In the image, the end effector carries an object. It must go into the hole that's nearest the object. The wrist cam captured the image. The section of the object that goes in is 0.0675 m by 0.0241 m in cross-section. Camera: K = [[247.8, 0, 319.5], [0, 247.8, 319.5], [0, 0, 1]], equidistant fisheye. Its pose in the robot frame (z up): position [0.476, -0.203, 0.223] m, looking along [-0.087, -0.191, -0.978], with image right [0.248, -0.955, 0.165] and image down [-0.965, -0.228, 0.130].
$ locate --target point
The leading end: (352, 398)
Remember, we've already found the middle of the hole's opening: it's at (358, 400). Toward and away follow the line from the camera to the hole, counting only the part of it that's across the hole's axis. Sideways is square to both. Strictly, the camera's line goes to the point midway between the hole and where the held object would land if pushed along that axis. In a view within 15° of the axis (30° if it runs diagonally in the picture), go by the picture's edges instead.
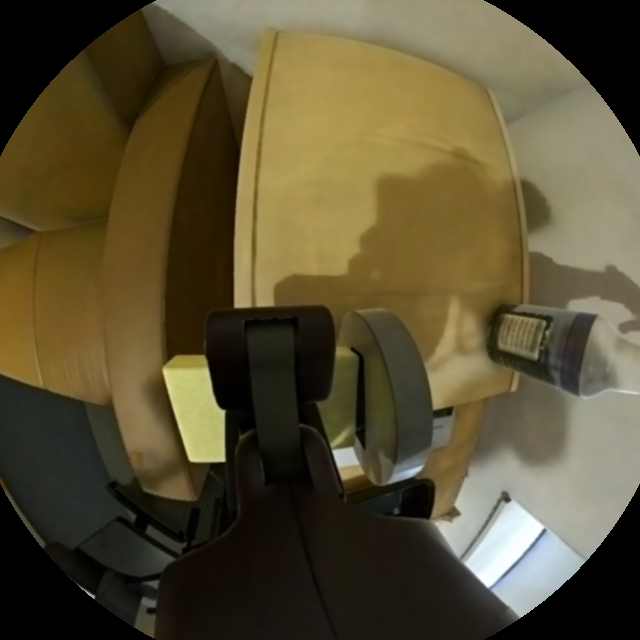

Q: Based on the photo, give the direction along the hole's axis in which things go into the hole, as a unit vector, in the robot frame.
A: [0.33, -0.94, 0.00]

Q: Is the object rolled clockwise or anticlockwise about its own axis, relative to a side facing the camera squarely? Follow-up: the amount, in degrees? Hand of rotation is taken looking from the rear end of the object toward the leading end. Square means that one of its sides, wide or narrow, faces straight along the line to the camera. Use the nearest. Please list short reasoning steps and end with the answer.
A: Across its leading end, its midline runs from (350, 437) to (353, 350)
Square to the camera, that would run from (359, 445) to (344, 350)
So it's rolled about 29° clockwise
Answer: clockwise, 29 deg

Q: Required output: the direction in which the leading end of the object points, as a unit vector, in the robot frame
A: [0.26, -0.96, -0.09]

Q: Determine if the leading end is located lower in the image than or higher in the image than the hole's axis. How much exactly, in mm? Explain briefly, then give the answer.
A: Leading end at (352, 398), hole at (358, 400)
Gap along the axis ≈ 4.8 mm
Pushed straight in, it lands at (359, 396)
Its miss has a component of 3.1 px toward the top of the picture
Scale that way ≈ 1.45 px/mm
Offset = 3.1 / 1.45 = 2.1 mm
Answer: higher, 2.1 mm

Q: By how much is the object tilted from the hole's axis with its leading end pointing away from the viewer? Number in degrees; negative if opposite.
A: 7

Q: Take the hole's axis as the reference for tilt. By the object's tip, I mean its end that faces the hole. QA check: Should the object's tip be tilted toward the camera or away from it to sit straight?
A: The tip should be tilted 7° toward the camera.

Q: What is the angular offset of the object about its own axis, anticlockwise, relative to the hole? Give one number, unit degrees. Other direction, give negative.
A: -1
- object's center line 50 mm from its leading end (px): (276, 407)
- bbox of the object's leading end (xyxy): [344, 346, 361, 446]
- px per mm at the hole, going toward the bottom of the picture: 1.4
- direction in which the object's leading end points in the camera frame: [0.97, -0.05, 0.25]
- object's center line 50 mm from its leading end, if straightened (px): (277, 408)
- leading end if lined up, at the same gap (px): (351, 401)
